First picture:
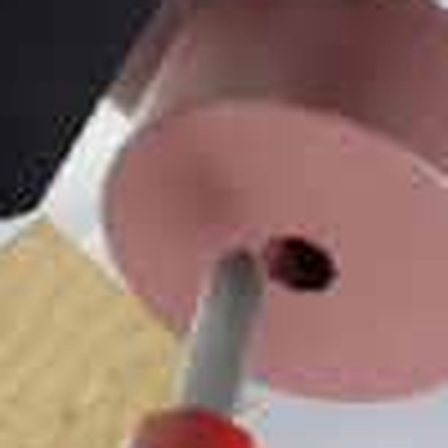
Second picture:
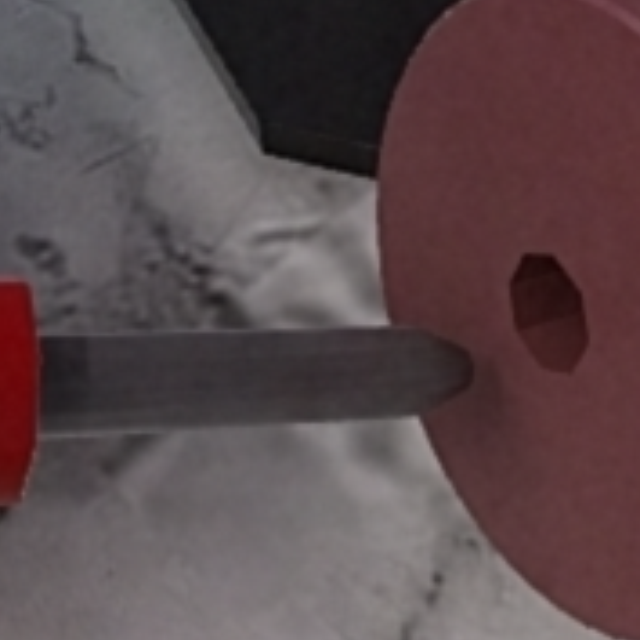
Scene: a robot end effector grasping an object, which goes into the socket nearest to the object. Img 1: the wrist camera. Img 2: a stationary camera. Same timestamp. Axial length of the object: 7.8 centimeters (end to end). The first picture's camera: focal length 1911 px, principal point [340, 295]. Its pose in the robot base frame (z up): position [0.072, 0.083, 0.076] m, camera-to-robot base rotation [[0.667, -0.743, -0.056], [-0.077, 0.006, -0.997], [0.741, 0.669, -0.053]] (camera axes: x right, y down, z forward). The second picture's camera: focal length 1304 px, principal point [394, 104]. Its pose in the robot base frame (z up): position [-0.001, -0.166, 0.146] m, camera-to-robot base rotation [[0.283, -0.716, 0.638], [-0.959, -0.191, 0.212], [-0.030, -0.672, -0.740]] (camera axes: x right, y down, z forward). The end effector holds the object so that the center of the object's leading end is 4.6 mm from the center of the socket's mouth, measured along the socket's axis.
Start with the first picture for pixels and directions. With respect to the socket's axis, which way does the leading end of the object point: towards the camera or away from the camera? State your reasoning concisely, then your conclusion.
If it were straight, the object would be seen about 50° from end-on
It's seen about 39° from end-on
Its tail end leans 50 - 39 = 11° towards the camera, so its leading end points away from the camera
So: Away
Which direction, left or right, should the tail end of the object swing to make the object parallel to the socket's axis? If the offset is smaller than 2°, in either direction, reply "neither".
Left
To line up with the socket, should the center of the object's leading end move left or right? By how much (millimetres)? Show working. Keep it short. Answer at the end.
Leading end at [242, 257], socket at [297, 264]
Gap along the axis ≈ 4.6 mm
Pushed straight in, it lands at [253, 231]
Its miss has a component of 53.5 px left
Scale that way ≈ 7.9 px/mm
Offset = 53.5 / 7.9 = 6.8 mm
So: Right, 6.8 mm
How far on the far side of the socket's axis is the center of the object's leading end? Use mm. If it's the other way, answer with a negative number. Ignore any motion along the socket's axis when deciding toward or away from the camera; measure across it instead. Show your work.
The first picture: leading end at [242, 257], socket at [297, 264]
The second picture: leading end at [467, 368], socket at [547, 313]
Let g be the gap along the axis, d the offset away from the first picture's camera, and s the offset to the right in the first picture
s ≈ -6.8 mm
In the first picture it looks 1.7 mm out along the axis: 0.76 g + 0.65 d + 0.01 s = 1.7
In the second picture it looks 7.7 mm out along the axis: 0.82 g - 0.38 d - 0.44 s = 7.7
Solving: g = 4.5 mm, d = -2.6 mm
So: -2.6
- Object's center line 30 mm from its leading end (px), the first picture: [203, 420]
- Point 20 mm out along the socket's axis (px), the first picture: [249, 380]
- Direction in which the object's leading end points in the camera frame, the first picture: [0.11, -0.63, 0.77]
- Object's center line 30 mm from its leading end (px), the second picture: [106, 382]
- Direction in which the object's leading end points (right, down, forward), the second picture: [0.90, 0.05, 0.43]
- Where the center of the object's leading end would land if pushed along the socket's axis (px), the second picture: [511, 354]
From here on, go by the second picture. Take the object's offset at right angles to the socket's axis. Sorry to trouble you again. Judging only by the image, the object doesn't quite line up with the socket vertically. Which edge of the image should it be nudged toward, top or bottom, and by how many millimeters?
Top, 2.4 mm
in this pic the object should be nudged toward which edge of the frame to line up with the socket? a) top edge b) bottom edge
a
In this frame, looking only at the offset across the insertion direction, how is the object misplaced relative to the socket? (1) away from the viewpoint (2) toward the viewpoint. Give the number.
1
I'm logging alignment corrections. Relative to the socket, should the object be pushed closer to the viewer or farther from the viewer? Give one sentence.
It should be pushed closer to the viewer.
